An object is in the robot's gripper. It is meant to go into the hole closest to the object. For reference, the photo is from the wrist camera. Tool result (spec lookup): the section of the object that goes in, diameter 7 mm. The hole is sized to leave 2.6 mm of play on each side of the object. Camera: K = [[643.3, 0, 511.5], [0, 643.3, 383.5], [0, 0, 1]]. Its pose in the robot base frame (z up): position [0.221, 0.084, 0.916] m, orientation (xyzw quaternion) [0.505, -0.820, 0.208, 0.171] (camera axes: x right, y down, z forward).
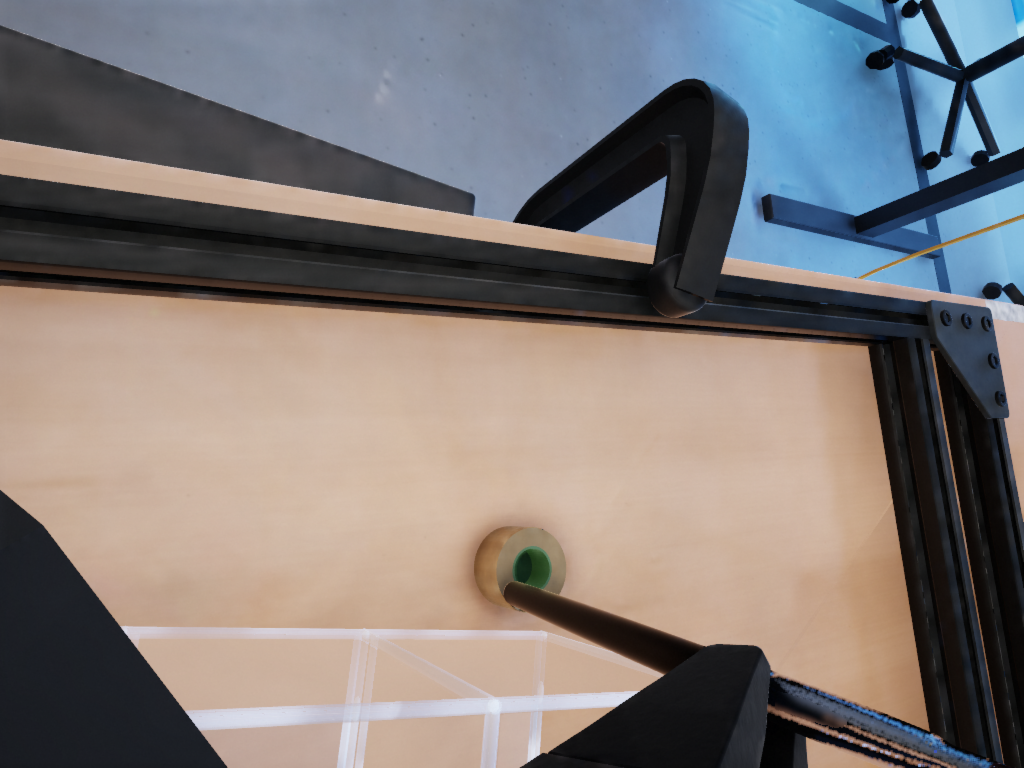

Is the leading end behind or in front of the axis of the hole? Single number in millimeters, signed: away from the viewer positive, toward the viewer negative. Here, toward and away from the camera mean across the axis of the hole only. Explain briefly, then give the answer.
Leading end at (511, 591), hole at (532, 569)
Gap along the axis ≈ 1.7 mm
Pushed straight in, it lands at (508, 591)
Its miss has a component of 20.1 px toward the viewer
Scale that way ≈ 2.91 px/mm
Offset = 20.1 / 2.91 = 6.9 mm
So: -6.9

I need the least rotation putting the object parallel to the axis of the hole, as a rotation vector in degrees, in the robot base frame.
[3, 4, 0]

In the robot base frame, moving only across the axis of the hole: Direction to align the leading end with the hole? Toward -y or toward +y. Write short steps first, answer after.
Move toward the bottom of the picture ≈ -7.2 mm, along [-0.75, 0.66, 0.00]
Move away from the viewer ≈ 6.9 mm, along [-0.66, -0.75, 0.00]
y: -7.2 × 0.66 + 6.9 × -0.75 = -9.9 mm
So: -y

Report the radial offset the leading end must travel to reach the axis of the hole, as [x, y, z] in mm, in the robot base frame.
[0.9, -10.0, 0.0]

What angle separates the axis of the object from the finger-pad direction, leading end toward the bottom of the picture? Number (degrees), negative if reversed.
0

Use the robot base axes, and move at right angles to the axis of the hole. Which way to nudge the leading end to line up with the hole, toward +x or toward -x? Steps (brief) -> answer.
Move toward the bottom of the picture ≈ -7.2 mm, along [-0.75, 0.66, 0.00]
Move away from the viewer ≈ 6.9 mm, along [-0.66, -0.75, 0.00]
x: -7.2 × -0.75 + 6.9 × -0.66 = 0.8 mm
So: +x

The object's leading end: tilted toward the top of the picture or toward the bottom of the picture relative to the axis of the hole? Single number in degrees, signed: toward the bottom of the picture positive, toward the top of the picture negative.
-5
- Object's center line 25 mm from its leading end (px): (557, 610)
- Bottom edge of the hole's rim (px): (529, 590)
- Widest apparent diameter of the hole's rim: 43 px
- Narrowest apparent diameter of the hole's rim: 35 px
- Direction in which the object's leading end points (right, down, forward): [-0.47, 0.09, 0.88]
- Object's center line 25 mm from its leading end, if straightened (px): (558, 602)
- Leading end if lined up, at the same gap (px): (535, 570)
